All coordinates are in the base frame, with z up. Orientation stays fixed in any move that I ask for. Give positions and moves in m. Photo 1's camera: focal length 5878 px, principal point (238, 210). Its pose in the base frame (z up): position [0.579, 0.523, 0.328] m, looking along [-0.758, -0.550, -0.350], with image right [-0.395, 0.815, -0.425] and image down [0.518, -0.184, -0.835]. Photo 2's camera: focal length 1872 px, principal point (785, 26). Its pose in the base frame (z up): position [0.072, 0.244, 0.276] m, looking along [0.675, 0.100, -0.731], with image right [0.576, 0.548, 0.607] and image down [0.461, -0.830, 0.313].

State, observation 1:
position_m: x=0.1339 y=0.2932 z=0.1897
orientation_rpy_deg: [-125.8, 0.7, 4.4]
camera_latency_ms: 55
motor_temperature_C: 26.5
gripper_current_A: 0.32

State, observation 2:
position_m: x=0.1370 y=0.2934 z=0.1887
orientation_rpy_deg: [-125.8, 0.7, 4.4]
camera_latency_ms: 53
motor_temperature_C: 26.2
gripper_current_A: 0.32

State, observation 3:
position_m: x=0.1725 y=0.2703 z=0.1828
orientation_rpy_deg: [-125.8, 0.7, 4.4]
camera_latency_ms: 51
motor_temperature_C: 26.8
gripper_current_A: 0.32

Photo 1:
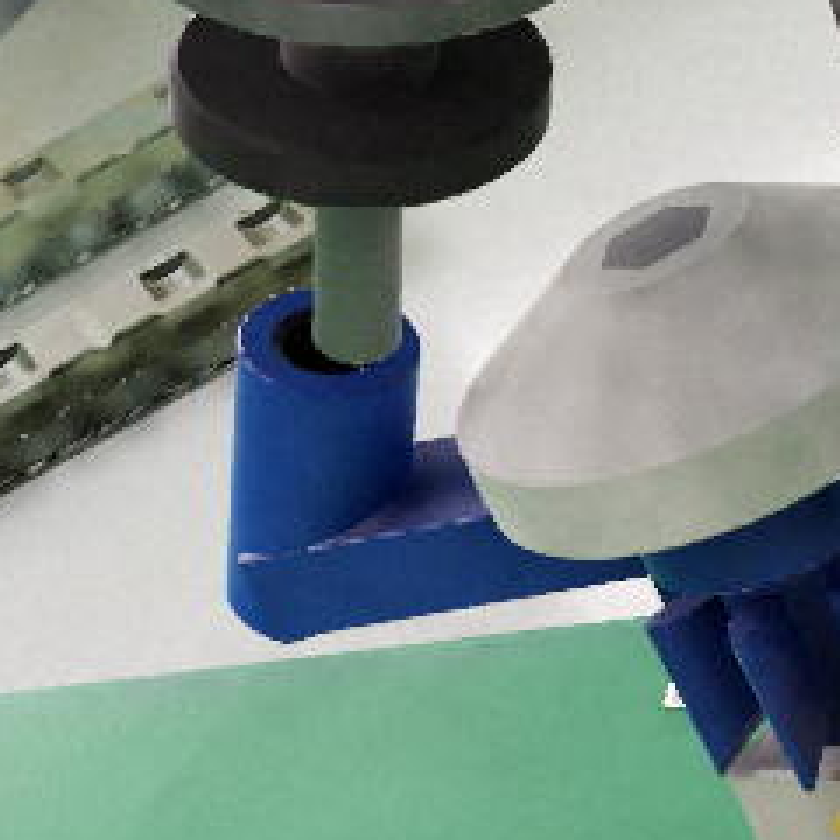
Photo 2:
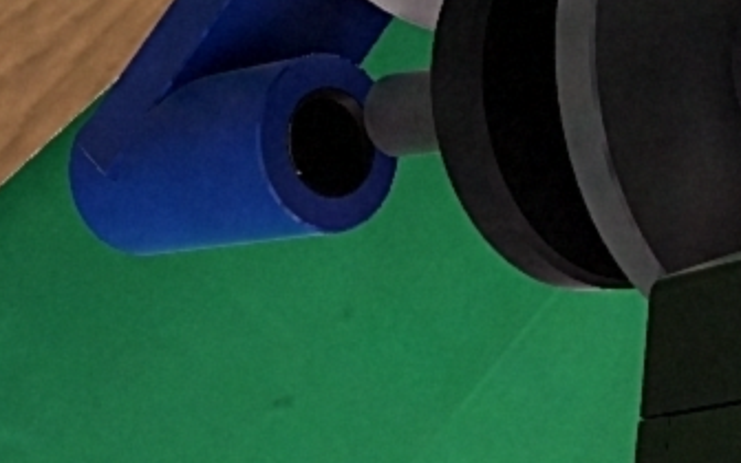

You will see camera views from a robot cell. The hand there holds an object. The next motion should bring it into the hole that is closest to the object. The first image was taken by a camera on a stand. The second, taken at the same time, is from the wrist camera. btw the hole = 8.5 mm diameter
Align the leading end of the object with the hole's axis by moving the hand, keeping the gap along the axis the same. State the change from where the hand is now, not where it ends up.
x=-0.0035 y=-0.0036 z=0.0019
